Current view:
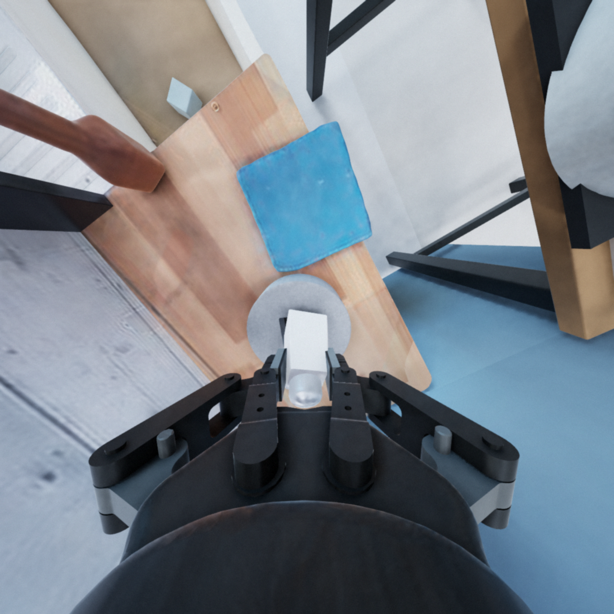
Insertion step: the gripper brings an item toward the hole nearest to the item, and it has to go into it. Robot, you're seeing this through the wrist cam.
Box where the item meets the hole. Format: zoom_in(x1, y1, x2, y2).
zoom_in(210, 240, 390, 420)
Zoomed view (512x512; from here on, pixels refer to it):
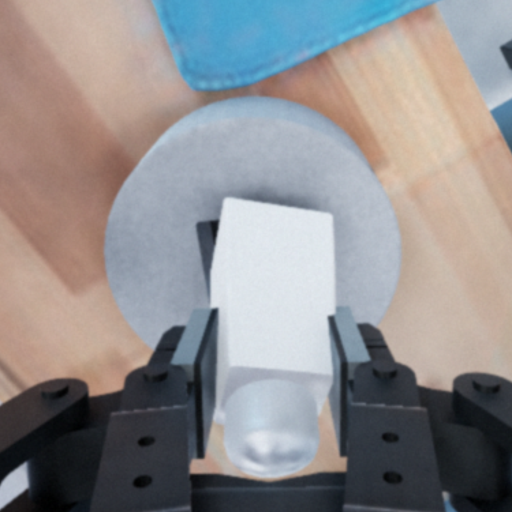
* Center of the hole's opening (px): [253, 263]
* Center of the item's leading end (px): [269, 244]
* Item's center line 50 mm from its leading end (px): [269, 377]
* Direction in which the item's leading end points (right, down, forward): [-0.01, -0.60, 0.80]
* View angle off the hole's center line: 26 degrees
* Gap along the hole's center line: 10 mm
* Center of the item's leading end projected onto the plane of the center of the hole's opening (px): [269, 232]
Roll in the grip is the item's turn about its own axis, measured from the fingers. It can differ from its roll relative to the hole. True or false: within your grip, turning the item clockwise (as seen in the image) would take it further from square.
True
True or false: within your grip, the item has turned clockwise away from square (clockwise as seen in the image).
True
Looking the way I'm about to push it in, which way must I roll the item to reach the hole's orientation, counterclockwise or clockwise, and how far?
Counterclockwise, 18°.
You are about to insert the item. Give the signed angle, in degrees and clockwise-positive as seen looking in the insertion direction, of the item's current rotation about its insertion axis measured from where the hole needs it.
+18°
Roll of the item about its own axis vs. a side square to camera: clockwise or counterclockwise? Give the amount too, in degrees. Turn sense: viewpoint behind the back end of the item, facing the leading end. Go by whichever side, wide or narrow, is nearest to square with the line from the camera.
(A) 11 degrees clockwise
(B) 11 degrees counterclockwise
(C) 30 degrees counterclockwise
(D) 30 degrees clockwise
A
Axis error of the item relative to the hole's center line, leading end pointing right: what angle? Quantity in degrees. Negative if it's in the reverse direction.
-1
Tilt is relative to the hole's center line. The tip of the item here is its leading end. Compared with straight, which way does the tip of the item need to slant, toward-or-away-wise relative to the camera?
Away from the camera
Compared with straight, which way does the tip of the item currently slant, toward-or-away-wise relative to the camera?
Toward the camera
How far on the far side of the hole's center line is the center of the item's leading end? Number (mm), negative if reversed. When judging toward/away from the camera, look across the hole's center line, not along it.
-12
